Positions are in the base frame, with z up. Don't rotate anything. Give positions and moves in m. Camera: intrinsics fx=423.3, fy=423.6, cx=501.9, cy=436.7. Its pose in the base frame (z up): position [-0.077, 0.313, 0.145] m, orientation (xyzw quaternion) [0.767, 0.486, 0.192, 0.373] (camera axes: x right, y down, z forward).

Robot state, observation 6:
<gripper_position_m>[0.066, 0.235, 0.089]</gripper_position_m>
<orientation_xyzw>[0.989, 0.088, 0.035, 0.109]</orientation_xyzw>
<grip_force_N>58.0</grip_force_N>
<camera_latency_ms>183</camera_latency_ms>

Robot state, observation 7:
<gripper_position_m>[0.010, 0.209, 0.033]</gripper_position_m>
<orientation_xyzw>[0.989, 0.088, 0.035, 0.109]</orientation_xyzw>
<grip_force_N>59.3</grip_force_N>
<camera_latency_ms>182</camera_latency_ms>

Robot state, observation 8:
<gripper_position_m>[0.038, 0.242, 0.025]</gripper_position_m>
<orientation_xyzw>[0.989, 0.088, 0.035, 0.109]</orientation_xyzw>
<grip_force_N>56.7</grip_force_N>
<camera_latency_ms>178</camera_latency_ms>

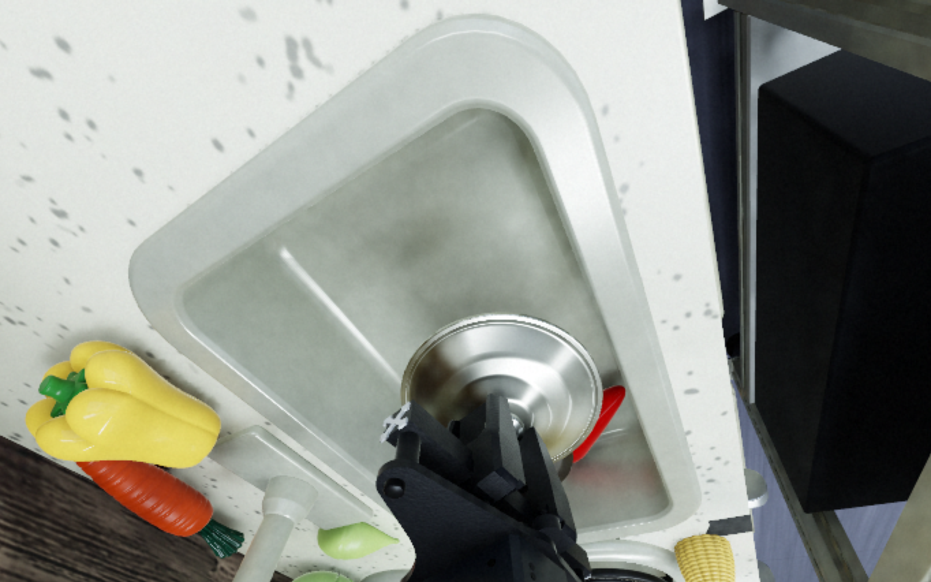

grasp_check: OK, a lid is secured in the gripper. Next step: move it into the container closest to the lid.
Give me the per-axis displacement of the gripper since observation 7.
[0.028, 0.033, -0.008]
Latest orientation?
[0.989, 0.088, 0.035, 0.109]
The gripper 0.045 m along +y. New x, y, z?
[0.038, 0.287, 0.025]
